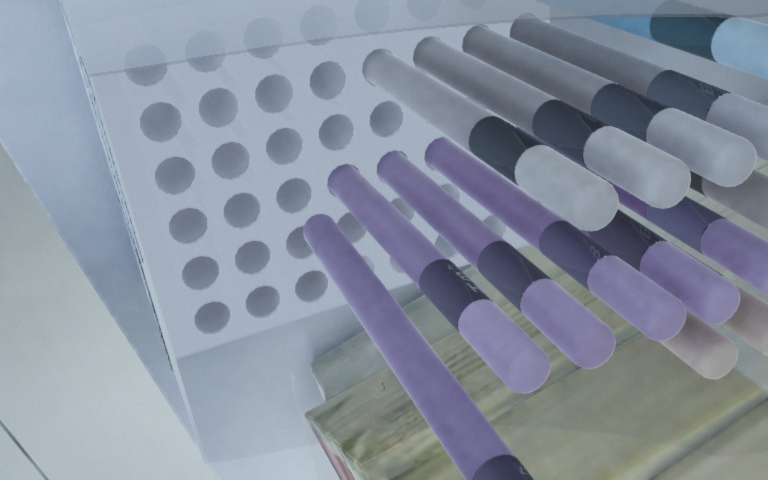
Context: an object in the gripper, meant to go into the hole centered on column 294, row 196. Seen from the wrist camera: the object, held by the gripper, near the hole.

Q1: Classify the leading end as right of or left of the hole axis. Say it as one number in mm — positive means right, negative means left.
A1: +3.2
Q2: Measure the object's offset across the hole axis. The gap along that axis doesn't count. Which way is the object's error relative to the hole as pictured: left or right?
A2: Right
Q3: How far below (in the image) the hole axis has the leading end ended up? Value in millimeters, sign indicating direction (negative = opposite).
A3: +5.6
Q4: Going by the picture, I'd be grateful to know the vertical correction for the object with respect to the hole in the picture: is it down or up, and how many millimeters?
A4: Up, 5.6 mm
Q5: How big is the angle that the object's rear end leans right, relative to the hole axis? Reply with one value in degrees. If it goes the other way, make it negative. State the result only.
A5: -1
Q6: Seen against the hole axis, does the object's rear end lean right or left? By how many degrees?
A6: 1° left
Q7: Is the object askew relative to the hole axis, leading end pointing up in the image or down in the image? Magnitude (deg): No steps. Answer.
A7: 0°
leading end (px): (317, 227)
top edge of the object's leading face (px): (317, 211)
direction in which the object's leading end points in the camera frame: [-0.35, -0.41, 0.84]
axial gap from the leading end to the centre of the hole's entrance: 8.7 mm
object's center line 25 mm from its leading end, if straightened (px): (352, 270)
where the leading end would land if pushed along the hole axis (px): (307, 214)
